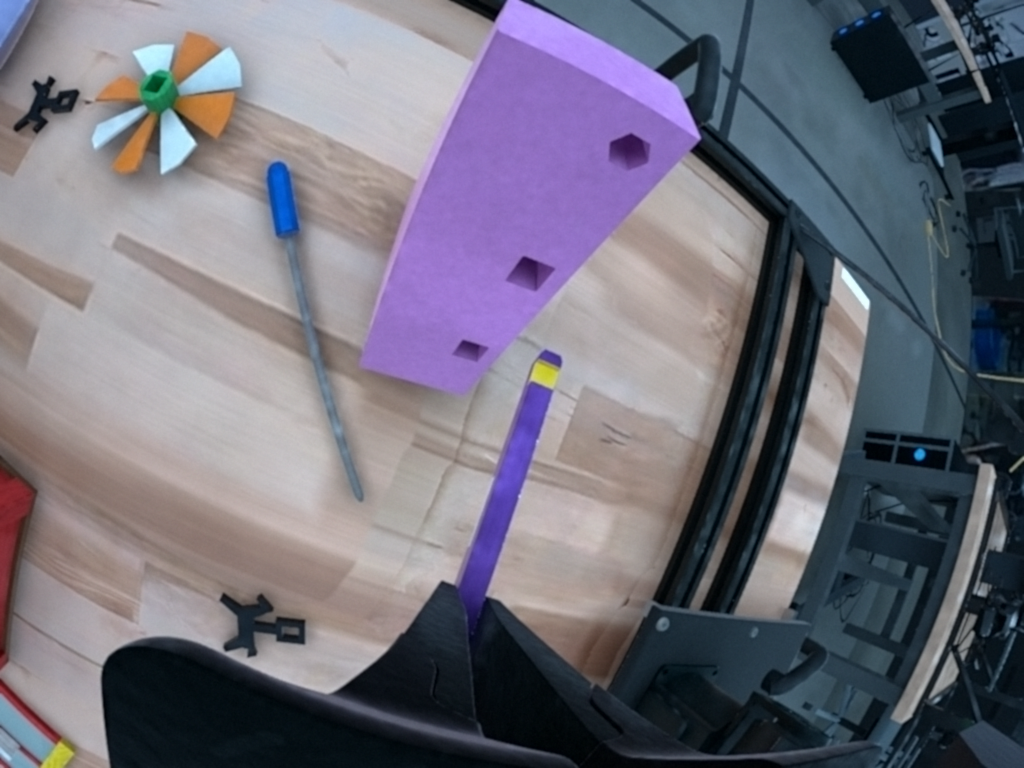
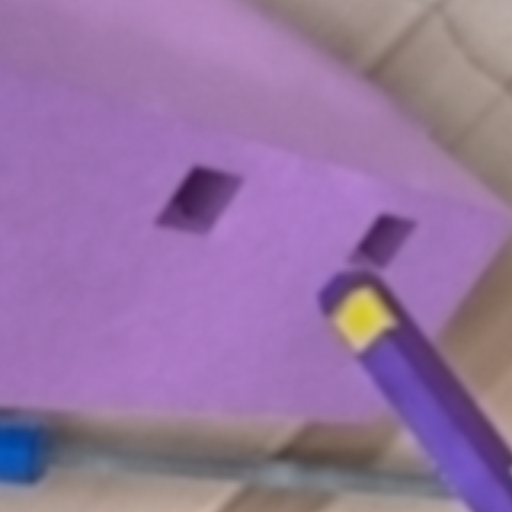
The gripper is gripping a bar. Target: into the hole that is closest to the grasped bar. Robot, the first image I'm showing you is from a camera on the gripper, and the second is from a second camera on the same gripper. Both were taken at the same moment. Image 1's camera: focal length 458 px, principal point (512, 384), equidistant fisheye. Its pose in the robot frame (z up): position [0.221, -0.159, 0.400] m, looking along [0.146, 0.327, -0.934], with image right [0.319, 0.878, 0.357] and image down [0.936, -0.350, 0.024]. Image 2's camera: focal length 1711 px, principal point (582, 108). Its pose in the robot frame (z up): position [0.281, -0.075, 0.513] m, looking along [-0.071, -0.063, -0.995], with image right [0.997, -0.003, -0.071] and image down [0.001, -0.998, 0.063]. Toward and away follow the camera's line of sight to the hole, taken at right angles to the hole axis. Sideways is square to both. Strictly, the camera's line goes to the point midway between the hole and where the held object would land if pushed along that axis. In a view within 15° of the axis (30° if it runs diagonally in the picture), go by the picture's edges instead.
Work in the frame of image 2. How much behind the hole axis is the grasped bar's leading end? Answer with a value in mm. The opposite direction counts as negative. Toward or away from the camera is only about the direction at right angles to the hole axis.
-3.8
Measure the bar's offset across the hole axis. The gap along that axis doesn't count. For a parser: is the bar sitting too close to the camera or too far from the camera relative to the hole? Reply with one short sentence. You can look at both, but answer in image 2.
It is too close to the camera.
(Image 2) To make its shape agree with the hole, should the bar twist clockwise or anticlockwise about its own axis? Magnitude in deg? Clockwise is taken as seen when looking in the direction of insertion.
9.3° clockwise
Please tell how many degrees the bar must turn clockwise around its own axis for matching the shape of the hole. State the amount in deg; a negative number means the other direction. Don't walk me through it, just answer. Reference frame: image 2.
+9.3
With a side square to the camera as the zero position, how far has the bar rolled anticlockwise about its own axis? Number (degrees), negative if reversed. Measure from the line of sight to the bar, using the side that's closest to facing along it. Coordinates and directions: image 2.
+30.5
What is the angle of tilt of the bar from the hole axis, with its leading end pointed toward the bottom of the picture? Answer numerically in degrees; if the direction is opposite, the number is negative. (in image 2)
-8.8
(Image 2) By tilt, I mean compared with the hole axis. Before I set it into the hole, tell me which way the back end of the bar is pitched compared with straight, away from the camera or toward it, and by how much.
Away from the camera by 10.5°
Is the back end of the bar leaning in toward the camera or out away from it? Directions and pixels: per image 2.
away
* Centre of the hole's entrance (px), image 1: (529, 274)
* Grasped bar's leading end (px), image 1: (549, 357)
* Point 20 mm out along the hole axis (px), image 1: (525, 331)
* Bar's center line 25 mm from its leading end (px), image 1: (519, 446)
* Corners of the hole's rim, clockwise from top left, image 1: (523, 255), (556, 268), (535, 292), (504, 280)
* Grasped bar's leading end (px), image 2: (340, 279)
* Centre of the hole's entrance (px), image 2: (200, 200)
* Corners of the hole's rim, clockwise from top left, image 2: (194, 163), (248, 177), (207, 236), (151, 225)
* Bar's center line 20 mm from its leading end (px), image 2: (430, 399)
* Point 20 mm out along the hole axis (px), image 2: (290, 287)
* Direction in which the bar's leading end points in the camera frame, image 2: [-0.61, -0.73, 0.31]
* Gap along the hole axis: 26.7 mm
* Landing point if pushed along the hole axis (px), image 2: (216, 162)
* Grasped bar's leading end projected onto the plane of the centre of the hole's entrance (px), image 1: (552, 277)
